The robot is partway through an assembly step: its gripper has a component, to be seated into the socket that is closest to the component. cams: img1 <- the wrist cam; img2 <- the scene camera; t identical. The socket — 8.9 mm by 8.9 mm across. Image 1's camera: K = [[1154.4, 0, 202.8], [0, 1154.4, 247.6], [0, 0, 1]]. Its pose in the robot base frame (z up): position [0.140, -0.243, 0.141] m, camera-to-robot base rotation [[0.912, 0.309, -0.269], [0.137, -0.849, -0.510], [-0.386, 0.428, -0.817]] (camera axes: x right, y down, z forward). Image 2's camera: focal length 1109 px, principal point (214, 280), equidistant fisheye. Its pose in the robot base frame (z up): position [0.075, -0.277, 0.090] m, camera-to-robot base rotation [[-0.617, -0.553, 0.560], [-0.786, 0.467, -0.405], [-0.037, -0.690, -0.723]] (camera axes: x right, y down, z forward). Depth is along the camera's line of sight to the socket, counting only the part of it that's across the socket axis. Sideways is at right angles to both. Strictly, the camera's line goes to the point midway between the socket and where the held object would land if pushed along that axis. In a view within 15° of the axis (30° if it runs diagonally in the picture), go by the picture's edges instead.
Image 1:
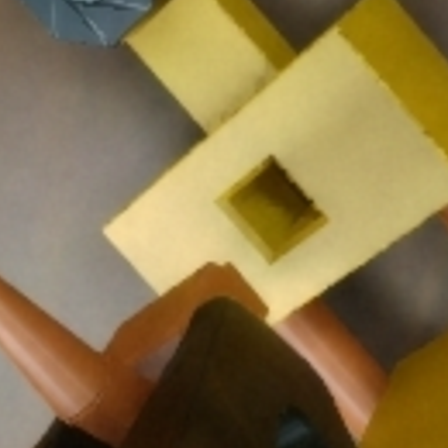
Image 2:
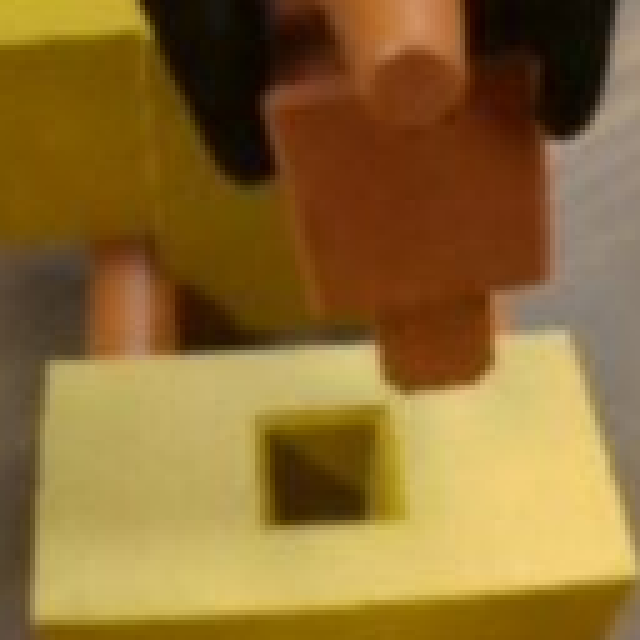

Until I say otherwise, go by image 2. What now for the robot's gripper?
Swing the component's back end 11° to the right, pivoting on its leading end. Roll it 4° anticlockwise, as seen from its back end. Shift the component 7.0 mm to the left and 6.0 mm nearer to the camera. Then slide it straight in.
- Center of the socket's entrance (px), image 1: (271, 210)
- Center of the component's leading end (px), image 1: (229, 292)
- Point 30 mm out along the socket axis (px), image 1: (171, 329)
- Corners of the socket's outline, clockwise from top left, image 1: (219, 202), (271, 159), (324, 219), (270, 259)
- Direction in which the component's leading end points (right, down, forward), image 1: [0.21, -0.38, 0.90]
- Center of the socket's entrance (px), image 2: (328, 465)
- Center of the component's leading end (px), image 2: (436, 362)
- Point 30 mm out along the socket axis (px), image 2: (349, 158)
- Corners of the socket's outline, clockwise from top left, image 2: (260, 418), (382, 410), (400, 514), (269, 524)
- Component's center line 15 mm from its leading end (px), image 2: (417, 207)
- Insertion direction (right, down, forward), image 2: [0.04, 0.69, 0.72]
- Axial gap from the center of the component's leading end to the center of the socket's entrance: 6.4 mm
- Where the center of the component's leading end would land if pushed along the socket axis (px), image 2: (427, 414)
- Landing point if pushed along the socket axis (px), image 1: (248, 269)
